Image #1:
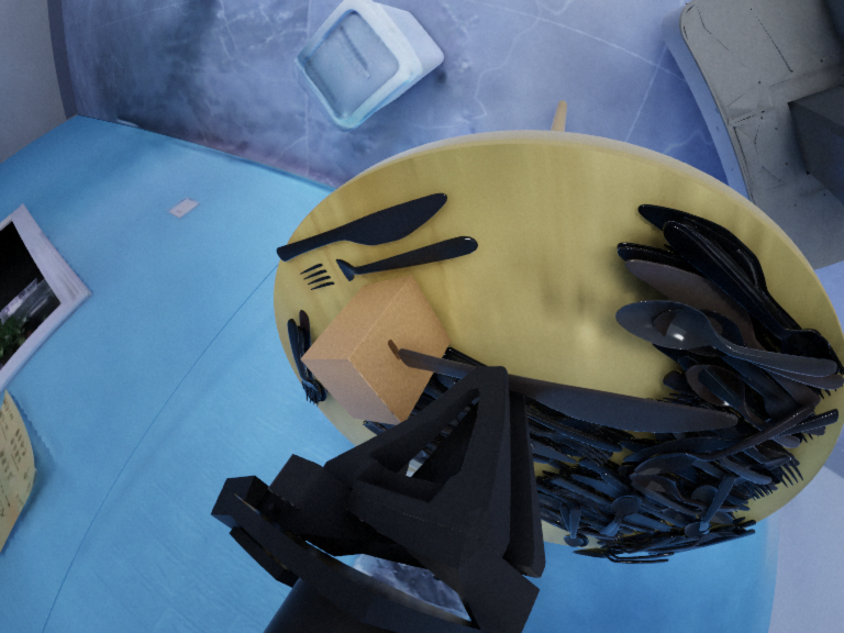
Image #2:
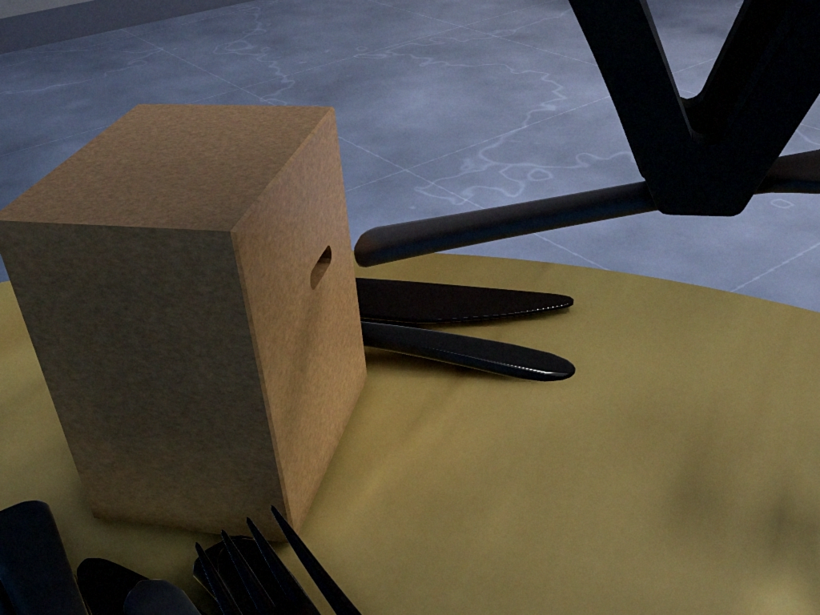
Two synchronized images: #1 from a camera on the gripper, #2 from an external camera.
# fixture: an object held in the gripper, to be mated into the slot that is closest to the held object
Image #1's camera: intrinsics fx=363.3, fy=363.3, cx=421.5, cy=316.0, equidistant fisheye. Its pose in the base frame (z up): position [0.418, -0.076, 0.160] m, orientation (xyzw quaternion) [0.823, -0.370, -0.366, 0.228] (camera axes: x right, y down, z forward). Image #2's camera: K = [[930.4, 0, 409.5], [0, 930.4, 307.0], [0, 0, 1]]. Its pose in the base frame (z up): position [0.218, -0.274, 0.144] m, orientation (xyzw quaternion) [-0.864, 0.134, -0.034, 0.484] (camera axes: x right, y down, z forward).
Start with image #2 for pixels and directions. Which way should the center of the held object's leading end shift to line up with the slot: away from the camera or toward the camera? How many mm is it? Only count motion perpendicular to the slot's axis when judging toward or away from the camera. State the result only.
3.5 mm away
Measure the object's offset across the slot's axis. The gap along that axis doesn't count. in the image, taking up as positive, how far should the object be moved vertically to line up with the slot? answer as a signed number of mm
-4.4 mm
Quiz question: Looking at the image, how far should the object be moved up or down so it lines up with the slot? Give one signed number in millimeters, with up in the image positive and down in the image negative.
-4.4 mm
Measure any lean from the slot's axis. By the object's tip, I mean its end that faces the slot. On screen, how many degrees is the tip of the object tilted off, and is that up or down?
12°, down
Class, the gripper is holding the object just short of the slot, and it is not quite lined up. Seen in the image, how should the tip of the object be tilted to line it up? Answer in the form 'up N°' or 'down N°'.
up 12°
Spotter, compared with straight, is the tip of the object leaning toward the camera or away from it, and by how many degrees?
Away from the camera, 7°
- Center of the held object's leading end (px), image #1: (403, 357)
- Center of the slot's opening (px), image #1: (394, 349)
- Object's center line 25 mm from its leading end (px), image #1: (433, 364)
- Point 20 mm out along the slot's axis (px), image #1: (421, 348)
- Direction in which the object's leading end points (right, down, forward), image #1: [-0.65, -0.06, 0.76]
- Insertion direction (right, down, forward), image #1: [-0.77, 0.09, 0.63]
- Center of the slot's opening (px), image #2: (321, 267)
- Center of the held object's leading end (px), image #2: (360, 248)
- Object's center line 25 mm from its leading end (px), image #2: (473, 228)
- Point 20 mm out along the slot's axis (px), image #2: (410, 272)
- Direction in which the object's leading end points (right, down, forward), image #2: [-0.93, 0.14, 0.35]
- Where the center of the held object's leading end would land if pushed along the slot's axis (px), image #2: (316, 246)
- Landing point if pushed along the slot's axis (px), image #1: (391, 357)
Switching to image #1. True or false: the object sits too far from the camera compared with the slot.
False
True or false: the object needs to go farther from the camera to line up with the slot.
True
